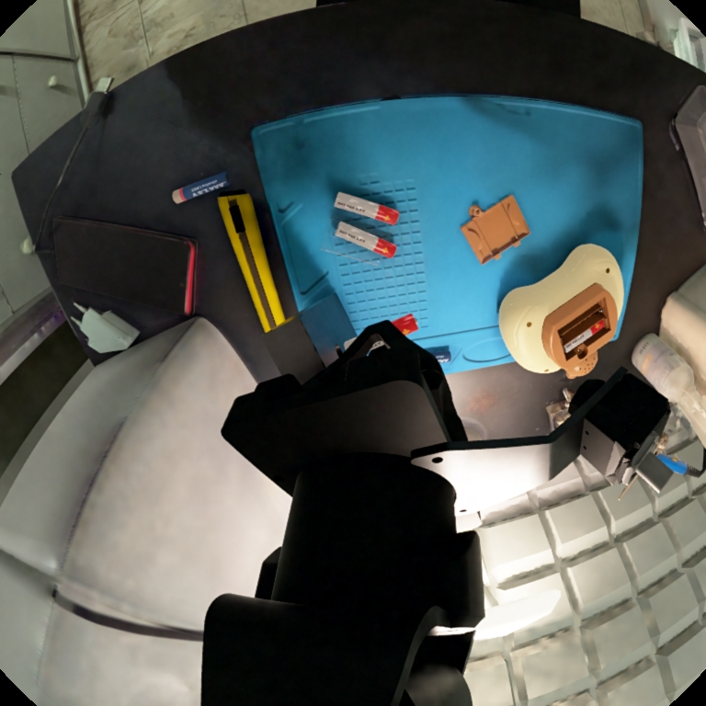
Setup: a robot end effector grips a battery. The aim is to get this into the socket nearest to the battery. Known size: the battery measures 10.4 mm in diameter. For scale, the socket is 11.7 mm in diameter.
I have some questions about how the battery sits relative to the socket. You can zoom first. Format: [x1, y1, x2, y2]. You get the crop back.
[300, 290, 400, 390]
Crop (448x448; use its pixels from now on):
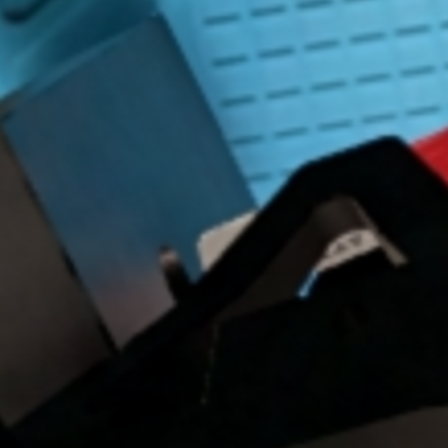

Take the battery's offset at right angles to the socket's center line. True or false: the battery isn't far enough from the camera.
False

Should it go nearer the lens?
Yes

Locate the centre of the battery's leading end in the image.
x=214, y=272

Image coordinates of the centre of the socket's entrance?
x=181, y=287

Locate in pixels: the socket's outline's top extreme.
x=162, y=245

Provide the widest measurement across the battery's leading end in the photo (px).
79

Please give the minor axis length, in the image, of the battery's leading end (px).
18

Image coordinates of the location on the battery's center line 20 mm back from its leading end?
x=353, y=212

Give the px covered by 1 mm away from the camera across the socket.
2.1

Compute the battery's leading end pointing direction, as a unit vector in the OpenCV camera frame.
[-0.90, 0.39, 0.22]

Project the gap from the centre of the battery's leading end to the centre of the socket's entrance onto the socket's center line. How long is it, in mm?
3.1 mm

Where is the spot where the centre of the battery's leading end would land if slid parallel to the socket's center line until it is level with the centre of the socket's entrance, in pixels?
x=193, y=281

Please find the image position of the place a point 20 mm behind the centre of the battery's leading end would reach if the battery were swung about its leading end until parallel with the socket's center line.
x=352, y=211
